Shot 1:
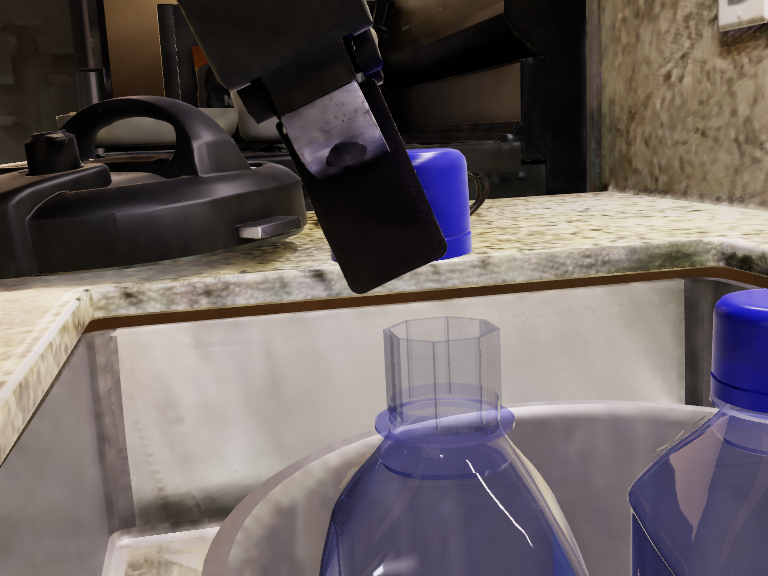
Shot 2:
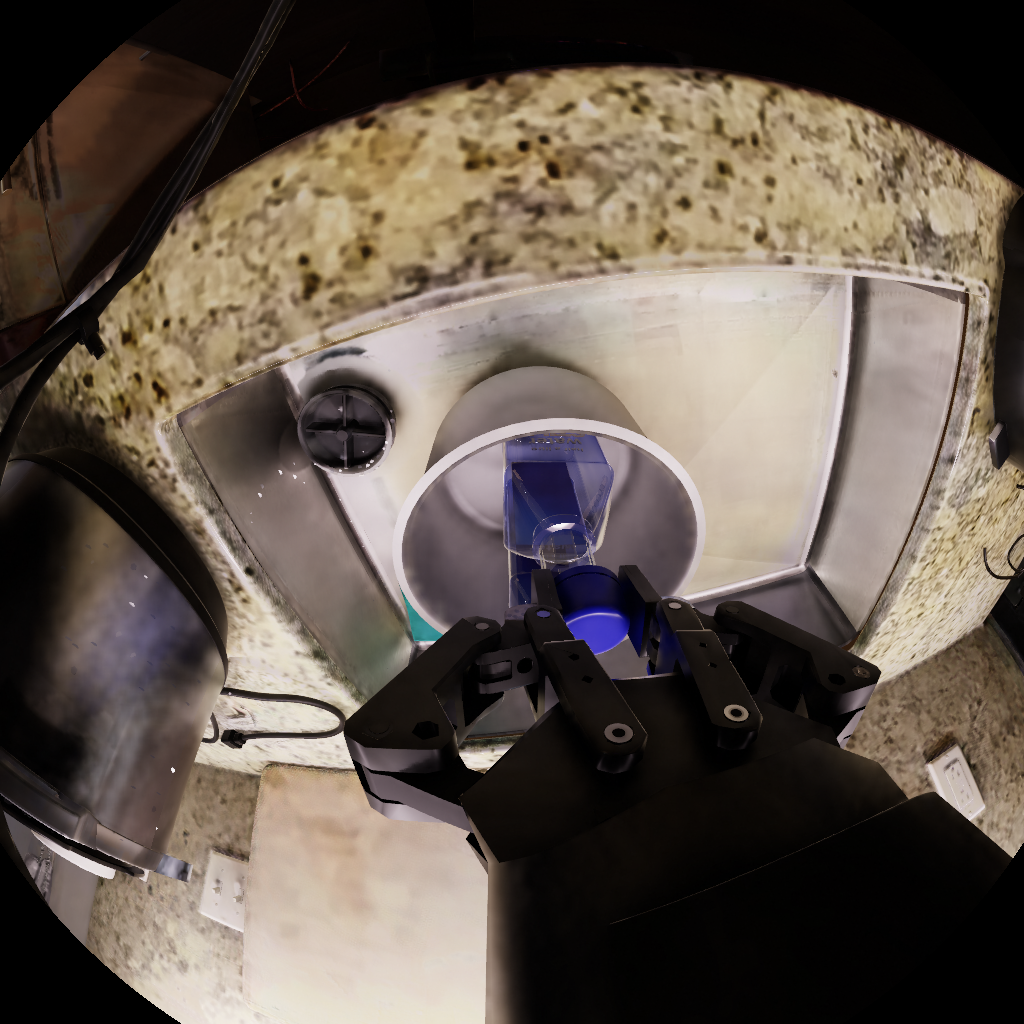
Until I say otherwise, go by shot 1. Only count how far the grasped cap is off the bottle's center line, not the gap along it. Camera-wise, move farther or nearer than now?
Nearer
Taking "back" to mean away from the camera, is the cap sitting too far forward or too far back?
too far back
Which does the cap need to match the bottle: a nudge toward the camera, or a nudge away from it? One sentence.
It needs a nudge toward the camera.
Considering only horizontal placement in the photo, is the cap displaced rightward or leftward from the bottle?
It's displaced leftward.
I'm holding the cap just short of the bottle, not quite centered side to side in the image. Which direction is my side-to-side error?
Leftward.
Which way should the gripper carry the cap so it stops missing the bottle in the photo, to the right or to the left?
It should carry it to the right.
